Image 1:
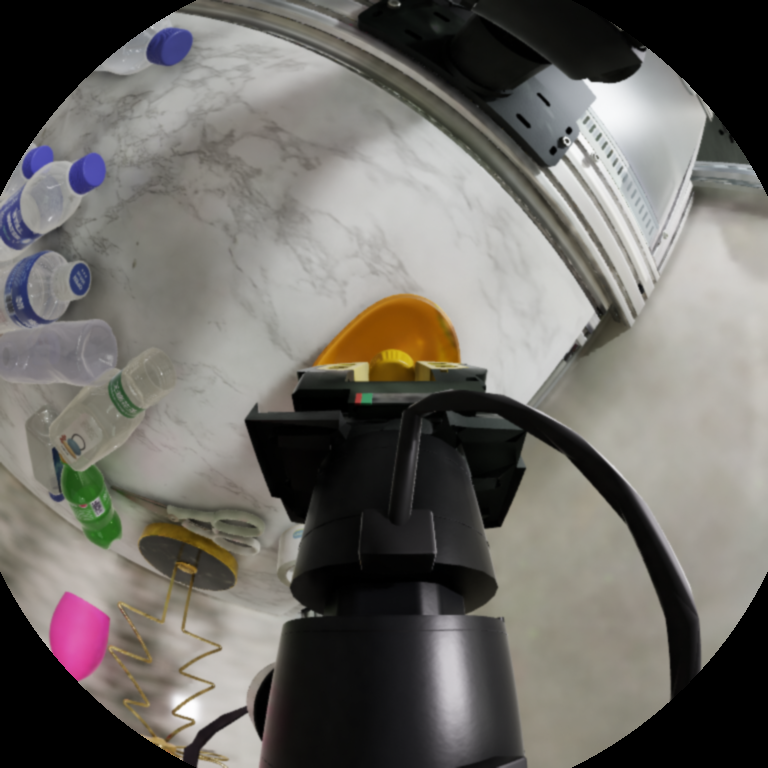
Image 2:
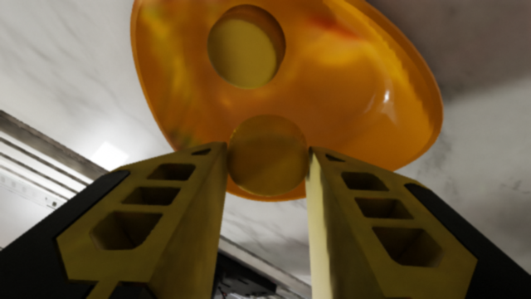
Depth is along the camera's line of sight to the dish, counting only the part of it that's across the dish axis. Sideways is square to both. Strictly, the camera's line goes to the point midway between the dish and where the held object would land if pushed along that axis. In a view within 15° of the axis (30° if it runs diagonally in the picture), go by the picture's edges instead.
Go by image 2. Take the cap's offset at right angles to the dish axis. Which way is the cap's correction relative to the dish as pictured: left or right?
Left

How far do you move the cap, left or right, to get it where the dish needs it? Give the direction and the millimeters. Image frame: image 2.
2.3 mm left

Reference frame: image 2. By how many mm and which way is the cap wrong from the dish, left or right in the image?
2.3 mm right

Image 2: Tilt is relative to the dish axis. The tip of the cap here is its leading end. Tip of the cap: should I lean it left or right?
Right.

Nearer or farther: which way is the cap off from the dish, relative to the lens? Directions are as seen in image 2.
Farther

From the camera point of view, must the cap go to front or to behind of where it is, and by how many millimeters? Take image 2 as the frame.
To front, 8.1 mm

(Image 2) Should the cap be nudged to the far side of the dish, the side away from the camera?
No

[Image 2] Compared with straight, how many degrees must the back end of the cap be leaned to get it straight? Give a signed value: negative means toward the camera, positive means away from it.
+12.8°

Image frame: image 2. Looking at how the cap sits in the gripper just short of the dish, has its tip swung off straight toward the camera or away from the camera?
Its tip has swung 12.8° away from the camera.

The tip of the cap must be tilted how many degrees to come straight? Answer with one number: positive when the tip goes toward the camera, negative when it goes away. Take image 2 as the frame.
+12.8°
